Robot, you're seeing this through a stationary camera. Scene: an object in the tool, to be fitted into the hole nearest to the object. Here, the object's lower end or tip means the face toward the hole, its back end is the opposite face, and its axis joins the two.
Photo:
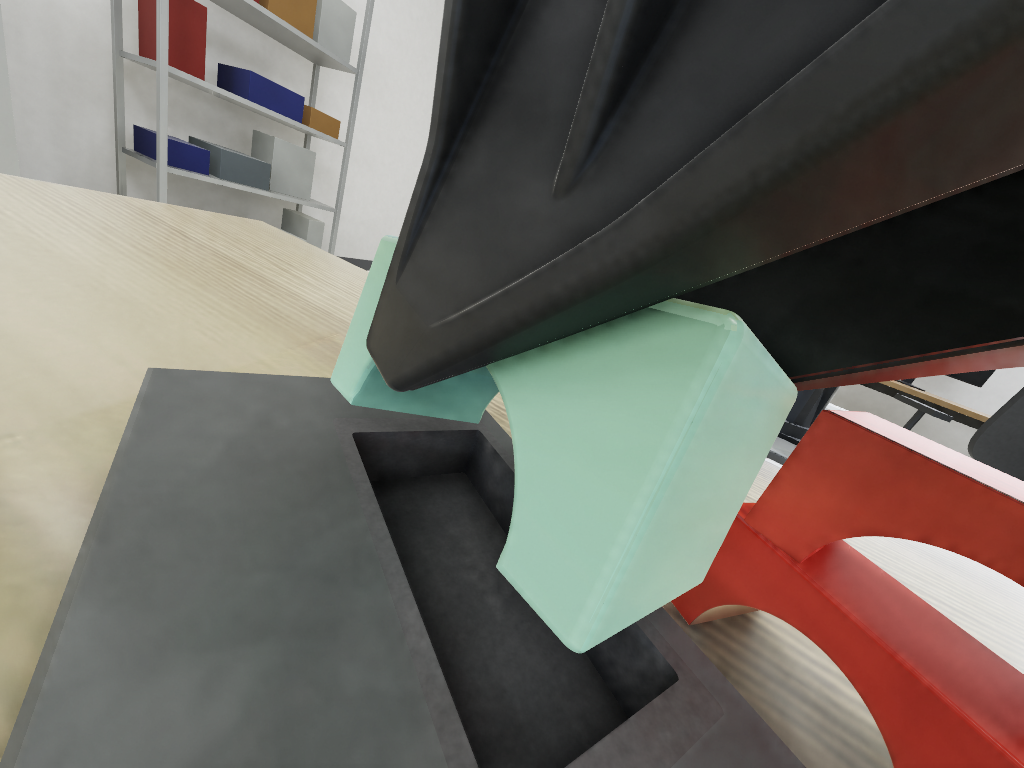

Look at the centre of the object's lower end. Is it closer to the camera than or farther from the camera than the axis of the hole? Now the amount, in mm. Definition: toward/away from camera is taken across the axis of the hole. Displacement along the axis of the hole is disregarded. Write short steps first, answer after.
Lower end at (483, 467), hole at (484, 531)
Gap along the axis ≈ 12.8 mm
Pushed straight in, it lands at (461, 528)
Its miss has a component of 5.3 px closer to the camera
Scale that way ≈ 4.2 px/mm
Offset = 5.3 / 4.2 = 1.3 mm
So: 1.3 mm closer

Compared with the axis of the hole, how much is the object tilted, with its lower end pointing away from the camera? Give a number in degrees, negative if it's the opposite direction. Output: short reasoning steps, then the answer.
Lower end at (483, 467)
10 mm back along its center line: (507, 409)
If it were straight, that would be at (503, 412)
The difference has a component of 6.4 px farther from the camera
At about 2.76 px/mm, that's 6.4 / 2.76 = 2.3 mm
Its back end leans asin(2.3 / 10) = 13° that way, so its lower end points closer to the camera
So: -13

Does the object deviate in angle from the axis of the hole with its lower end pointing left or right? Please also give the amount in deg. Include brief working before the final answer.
Lower end at (483, 467)
10 mm back along its center line: (507, 409)
If it were straight, that would be at (503, 412)
The difference has a component of 2.4 px right
At about 6.63 px/mm, that's 2.4 / 6.63 = 0.4 mm
Its back end leans asin(0.4 / 10) = 2° that way, so its lower end points left
So: 2 deg left

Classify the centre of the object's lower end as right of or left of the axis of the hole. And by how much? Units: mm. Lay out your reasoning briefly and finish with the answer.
Lower end at (483, 467), hole at (484, 531)
Gap along the axis ≈ 12.8 mm
Pushed straight in, it lands at (461, 528)
Its miss has a component of 22.6 px left
Scale that way ≈ 5.9 px/mm
Offset = 22.6 / 5.9 = 3.8 mm
So: 3.8 mm left

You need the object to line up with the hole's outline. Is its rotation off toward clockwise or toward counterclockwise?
It's off toward counterclockwise.

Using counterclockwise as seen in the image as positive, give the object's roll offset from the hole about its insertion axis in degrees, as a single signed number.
6
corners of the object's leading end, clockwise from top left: (327, 381), (454, 404), (701, 587), (575, 663)
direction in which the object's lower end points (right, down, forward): [-0.38, 0.92, 0.12]
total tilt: 14 deg
